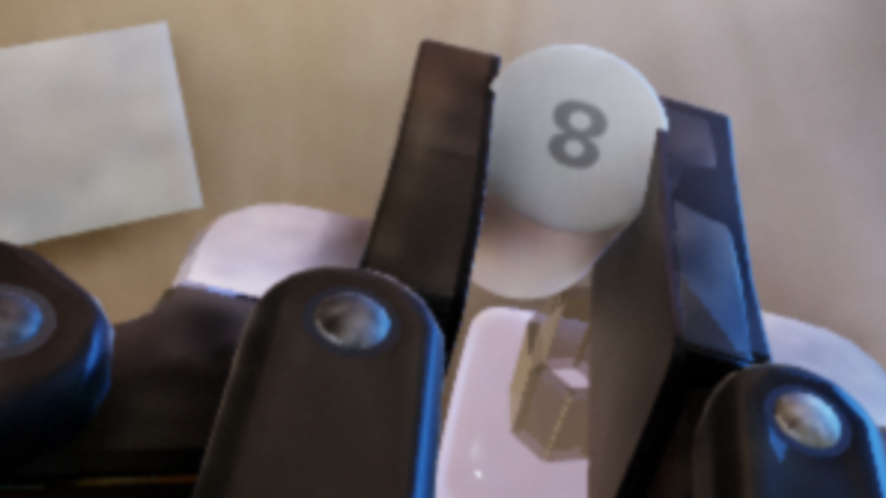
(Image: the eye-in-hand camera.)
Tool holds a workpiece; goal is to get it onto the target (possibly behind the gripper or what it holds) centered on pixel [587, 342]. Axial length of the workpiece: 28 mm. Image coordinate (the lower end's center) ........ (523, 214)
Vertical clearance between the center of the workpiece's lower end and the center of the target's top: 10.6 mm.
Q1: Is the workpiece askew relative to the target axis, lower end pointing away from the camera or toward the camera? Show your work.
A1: Lower end at (523, 214)
20 mm back along its center line: (560, 159)
If it were straight, that would be at (542, 124)
The difference has a component of 27.5 px toward the camera
At about 9.67 px/mm, that's 27.5 / 9.67 = 2.8 mm
Its back end leans asin(2.8 / 20) = 8° that way, so its lower end points away from the camera
Answer: away

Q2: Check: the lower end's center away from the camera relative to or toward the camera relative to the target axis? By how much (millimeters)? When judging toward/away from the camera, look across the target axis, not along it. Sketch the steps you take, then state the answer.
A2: Lower end at (523, 214), target at (587, 342)
Gap along the axis ≈ 10.6 mm
Pushed straight on, it lands at (515, 254)
Its miss has a component of 64.5 px away from the camera
Scale that way ≈ 8.63 px/mm
Offset = 64.5 / 8.63 = 7.5 mm
Answer: away, 7.5 mm

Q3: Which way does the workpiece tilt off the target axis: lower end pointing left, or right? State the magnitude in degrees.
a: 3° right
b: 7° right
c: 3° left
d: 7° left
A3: d

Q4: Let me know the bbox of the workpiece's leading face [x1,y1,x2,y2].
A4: [437, 133, 606, 299]

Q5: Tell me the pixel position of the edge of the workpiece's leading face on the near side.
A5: (497, 295)

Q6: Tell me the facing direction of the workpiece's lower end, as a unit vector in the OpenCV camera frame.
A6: [-0.26, 0.36, 0.90]

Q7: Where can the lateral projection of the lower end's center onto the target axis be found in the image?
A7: (600, 306)

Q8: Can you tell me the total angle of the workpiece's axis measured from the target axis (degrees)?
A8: 11°
